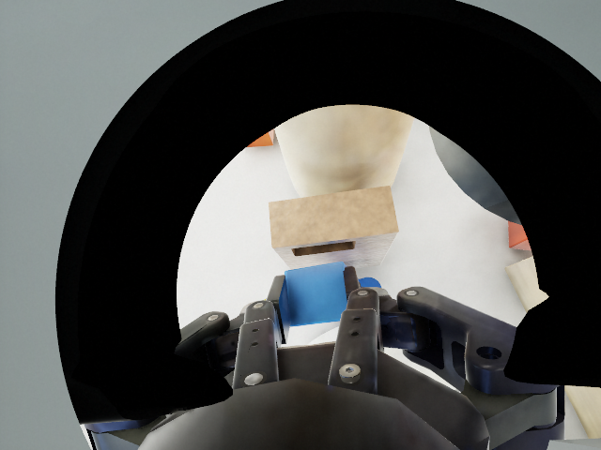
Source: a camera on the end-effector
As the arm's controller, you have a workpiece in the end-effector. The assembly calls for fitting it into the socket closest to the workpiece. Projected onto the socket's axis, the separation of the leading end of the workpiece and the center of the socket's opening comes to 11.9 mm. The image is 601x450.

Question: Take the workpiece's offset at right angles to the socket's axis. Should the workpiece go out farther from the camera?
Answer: Yes
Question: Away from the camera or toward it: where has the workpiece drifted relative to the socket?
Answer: Toward it
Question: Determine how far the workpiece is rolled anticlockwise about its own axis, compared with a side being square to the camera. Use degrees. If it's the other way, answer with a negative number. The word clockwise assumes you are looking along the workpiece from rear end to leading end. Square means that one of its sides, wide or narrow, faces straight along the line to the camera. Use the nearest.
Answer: 12
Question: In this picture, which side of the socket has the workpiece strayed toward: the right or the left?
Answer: It has strayed toward the left.
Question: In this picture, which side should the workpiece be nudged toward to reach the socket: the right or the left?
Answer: It should be nudged toward the right.
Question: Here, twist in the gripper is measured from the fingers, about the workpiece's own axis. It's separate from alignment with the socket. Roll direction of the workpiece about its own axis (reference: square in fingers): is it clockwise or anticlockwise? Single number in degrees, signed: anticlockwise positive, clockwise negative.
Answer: 8
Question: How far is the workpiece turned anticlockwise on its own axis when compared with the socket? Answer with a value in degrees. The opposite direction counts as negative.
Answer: 9
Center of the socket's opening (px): [323, 249]
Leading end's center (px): [315, 267]
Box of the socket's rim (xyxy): [290, 240, 355, 256]
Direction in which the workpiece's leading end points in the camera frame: [-0.11, -0.95, 0.29]
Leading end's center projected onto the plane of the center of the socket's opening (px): [313, 246]
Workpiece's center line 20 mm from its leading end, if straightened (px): [320, 304]
